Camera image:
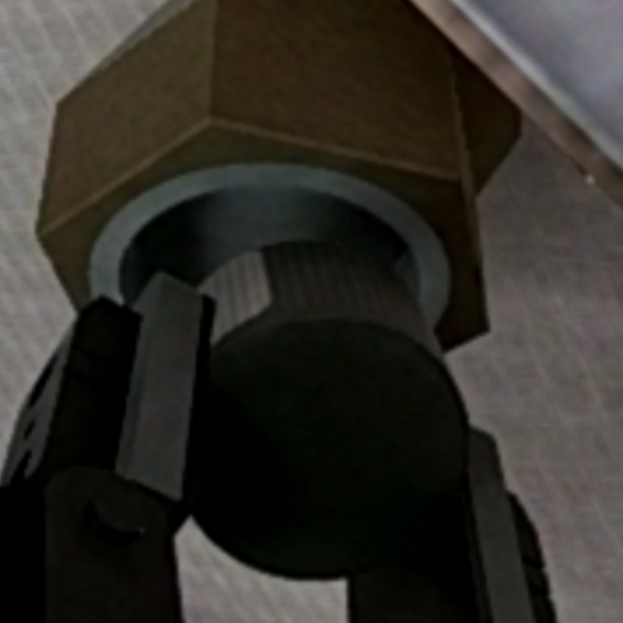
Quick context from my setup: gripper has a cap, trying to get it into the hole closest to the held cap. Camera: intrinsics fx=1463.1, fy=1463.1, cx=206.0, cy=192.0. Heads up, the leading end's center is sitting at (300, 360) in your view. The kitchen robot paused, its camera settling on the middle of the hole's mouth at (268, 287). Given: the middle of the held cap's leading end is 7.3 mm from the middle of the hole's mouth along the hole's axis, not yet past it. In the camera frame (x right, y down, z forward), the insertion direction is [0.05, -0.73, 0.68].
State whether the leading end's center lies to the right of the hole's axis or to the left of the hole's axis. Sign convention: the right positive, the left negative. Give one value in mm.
+3.9

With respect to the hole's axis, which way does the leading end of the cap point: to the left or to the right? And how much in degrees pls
5° left

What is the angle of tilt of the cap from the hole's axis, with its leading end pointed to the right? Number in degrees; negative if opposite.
-5

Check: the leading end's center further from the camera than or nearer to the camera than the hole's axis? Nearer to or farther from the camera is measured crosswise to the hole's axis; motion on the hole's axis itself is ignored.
further

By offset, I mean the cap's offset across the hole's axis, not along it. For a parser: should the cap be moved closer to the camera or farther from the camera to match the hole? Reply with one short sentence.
It should be moved closer to the camera.

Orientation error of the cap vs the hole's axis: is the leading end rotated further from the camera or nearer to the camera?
further

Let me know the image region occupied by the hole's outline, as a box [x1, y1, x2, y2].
[118, 184, 420, 376]

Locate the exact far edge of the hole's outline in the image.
(268, 376)

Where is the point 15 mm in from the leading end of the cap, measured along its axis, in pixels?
(314, 420)

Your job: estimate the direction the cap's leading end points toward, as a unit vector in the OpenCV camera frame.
[-0.04, -0.32, 0.95]

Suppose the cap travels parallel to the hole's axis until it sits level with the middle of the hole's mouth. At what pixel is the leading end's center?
(301, 311)

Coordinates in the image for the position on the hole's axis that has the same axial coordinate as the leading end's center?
(267, 337)
